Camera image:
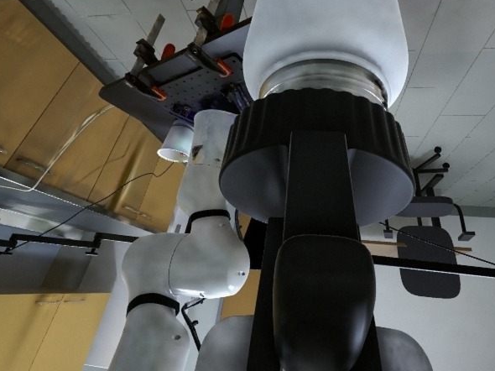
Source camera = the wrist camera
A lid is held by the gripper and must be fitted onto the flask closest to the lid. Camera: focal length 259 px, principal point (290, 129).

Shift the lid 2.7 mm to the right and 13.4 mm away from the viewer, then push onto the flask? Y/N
No. Tilt the lid's tail end 8° away from the viewer, pivoting on its leading end. Then make that move, and push it straight on.

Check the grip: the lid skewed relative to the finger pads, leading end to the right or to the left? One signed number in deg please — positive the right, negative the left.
1

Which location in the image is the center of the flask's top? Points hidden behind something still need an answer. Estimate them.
(320, 130)

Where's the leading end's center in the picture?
(313, 149)

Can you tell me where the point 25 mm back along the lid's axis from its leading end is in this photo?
(311, 207)

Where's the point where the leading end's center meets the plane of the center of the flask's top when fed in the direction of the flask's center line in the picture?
(315, 114)

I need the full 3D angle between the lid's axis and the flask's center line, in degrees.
8
